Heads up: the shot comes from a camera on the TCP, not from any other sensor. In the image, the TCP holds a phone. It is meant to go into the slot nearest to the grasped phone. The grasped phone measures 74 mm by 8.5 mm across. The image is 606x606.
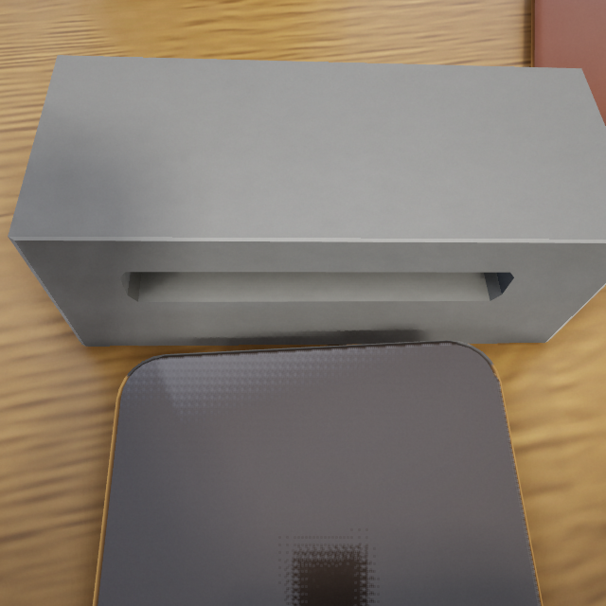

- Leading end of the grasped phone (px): [305, 351]
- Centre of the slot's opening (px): [319, 287]
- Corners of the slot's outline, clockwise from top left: [117, 271], [518, 272], [497, 301], [130, 301]
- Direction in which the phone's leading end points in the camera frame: [-0.03, -0.90, 0.42]
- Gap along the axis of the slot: 10 mm
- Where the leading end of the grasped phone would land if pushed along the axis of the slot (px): [303, 306]
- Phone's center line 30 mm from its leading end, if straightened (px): [311, 507]
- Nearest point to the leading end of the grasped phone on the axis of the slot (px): [322, 334]
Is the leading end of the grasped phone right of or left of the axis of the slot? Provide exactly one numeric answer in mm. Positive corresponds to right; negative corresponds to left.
-4
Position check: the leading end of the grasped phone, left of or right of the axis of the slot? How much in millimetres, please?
Left, 4 mm
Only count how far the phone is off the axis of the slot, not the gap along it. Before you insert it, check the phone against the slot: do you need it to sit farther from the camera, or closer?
Closer
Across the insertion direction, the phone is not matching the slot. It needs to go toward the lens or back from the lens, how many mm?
Toward the lens, 8 mm.
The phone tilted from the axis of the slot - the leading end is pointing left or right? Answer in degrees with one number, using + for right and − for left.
0
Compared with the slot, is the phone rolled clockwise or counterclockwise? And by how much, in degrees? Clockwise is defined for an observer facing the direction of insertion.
Counterclockwise, 7°
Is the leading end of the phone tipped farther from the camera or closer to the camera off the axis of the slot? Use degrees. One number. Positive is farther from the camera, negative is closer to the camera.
-4
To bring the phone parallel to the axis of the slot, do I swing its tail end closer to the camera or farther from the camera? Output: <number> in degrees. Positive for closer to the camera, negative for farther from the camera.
+4
